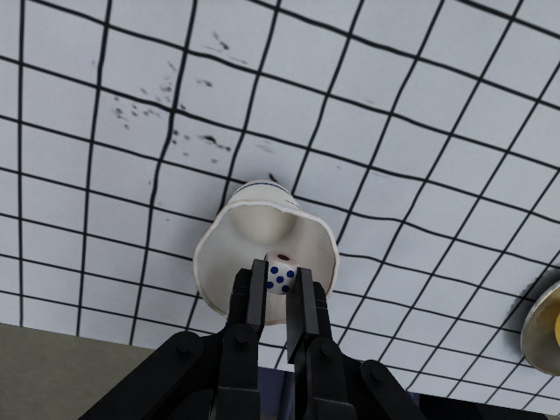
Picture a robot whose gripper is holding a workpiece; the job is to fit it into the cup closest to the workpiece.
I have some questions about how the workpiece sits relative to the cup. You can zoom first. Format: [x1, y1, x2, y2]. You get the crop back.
[160, 120, 410, 370]
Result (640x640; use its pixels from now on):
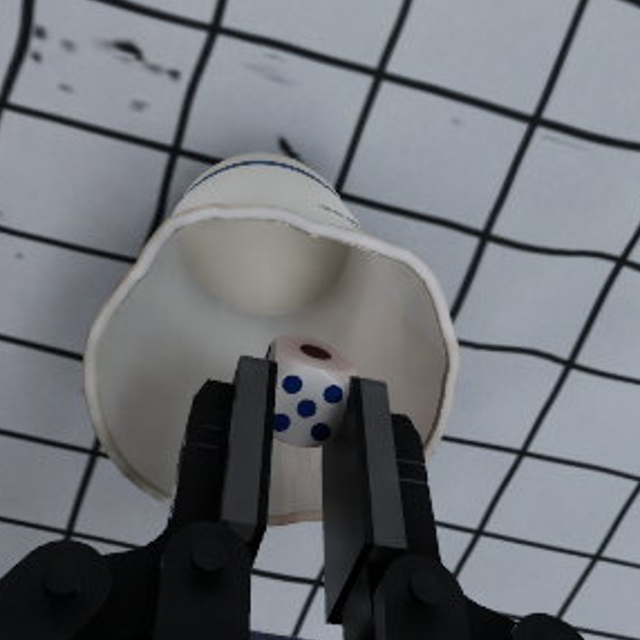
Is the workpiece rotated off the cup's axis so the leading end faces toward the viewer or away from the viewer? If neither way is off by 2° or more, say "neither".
away
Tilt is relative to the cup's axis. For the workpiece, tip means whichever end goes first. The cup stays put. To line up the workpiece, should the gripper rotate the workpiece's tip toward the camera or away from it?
Rotate the tip 10.1° toward the camera.
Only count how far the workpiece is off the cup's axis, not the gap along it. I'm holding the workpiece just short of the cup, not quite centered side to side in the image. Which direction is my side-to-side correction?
Leftward.
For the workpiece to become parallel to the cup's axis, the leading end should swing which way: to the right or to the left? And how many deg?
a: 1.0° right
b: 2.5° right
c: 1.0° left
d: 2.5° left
b
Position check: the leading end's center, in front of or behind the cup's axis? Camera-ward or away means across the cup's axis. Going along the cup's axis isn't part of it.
in front
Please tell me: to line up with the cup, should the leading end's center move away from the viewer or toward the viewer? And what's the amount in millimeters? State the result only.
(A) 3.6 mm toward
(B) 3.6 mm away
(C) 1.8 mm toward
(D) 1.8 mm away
B
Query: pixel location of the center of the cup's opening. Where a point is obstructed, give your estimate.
(279, 381)
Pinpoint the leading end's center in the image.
(300, 372)
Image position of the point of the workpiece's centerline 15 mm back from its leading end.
(306, 406)
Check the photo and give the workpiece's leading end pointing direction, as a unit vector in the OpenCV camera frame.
[-0.08, -0.24, 0.97]
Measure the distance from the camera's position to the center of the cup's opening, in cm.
16.9 cm
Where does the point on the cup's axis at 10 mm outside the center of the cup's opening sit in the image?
(280, 411)
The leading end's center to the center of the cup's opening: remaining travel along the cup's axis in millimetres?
2.5 mm
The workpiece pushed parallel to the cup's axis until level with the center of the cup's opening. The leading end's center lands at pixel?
(299, 365)
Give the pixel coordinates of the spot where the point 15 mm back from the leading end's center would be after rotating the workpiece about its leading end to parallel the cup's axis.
(303, 419)
